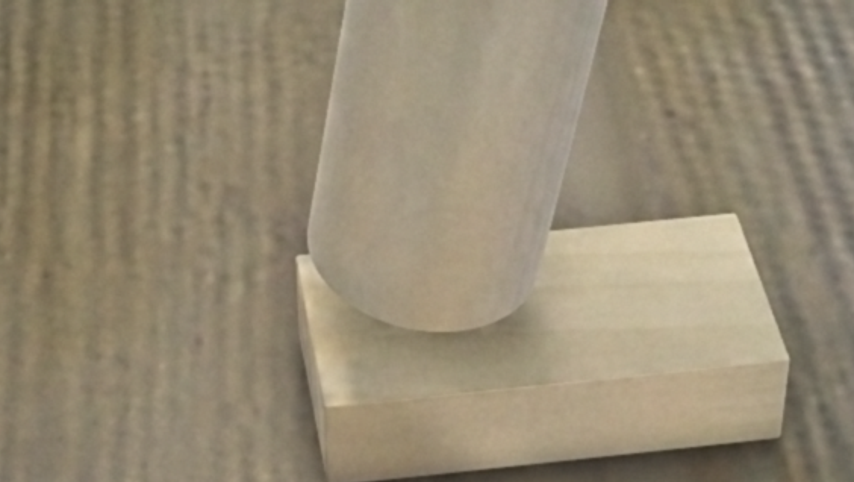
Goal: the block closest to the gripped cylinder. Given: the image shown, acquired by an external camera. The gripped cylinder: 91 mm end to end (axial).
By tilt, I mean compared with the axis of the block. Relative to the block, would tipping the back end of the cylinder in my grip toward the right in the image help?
No
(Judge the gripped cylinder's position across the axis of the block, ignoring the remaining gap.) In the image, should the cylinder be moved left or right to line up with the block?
Right
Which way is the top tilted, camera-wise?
Toward the camera.
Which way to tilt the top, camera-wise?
Away from the camera.
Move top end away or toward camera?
away
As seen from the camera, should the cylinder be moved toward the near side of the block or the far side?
far
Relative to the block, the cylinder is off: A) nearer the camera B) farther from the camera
A
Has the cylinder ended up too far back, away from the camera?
No
